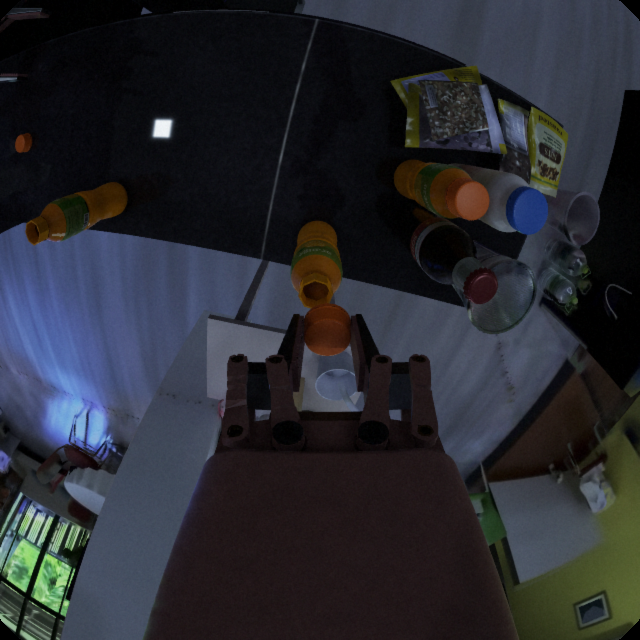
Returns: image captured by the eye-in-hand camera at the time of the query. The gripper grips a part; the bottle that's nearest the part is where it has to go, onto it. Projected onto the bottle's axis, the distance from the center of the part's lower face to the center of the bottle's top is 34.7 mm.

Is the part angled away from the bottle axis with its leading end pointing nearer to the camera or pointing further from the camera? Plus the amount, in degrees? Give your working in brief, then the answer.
If it were straight, the part would be seen about 32° from end-on
It's seen about 36° from end-on
Its back end leans 36 - 32 = 4° further from the camera, so its leading end points nearer to the camera
Final answer: 4 deg nearer
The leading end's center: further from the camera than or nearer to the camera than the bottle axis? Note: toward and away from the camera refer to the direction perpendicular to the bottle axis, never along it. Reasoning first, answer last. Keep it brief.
Leading end at [327, 323], bottle at [315, 295]
Gap along the axis ≈ 34.7 mm
Pushed straight on, it lands at [326, 299]
Its miss has a component of 4.3 px further from the camera
Scale that way ≈ 1.15 px/mm
Offset = 4.3 / 1.15 = 3.7 mm
Final answer: further
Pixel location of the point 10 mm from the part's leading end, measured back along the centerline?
[327, 332]
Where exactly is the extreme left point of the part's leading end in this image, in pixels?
[303, 323]
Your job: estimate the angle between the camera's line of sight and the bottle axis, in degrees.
27
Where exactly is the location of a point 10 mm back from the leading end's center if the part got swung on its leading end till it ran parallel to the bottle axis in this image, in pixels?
[327, 331]
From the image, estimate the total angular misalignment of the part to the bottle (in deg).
3
